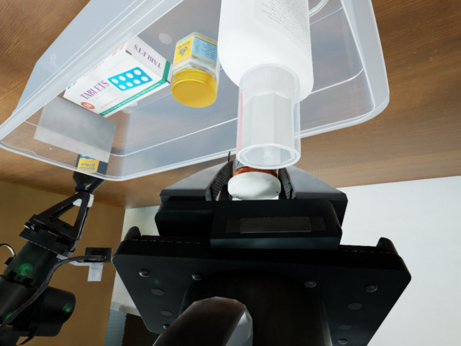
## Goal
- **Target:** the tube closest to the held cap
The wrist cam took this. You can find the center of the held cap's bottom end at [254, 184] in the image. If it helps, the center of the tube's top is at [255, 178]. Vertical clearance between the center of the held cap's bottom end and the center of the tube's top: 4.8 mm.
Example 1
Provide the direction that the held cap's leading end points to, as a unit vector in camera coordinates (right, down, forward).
[0.05, -0.87, 0.49]
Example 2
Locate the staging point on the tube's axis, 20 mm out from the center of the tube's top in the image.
[254, 208]
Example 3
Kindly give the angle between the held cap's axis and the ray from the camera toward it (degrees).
63
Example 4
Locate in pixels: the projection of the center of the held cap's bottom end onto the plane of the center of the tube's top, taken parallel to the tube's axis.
[254, 177]
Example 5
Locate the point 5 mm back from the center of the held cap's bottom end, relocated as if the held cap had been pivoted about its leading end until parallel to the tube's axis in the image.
[253, 191]
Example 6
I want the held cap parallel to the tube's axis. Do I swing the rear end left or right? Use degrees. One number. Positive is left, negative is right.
1
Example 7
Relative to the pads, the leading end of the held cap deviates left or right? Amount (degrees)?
Can't tell exactly from this view: probably between 13 degrees left and 18 degrees right. I'd look again from closer, or from another side.
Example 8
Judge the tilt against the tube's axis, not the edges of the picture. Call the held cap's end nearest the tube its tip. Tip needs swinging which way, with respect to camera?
Toward the camera.
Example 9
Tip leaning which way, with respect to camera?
Away from the camera.
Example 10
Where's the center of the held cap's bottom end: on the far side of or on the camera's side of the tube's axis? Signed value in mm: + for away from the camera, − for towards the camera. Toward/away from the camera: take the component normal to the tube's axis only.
-2
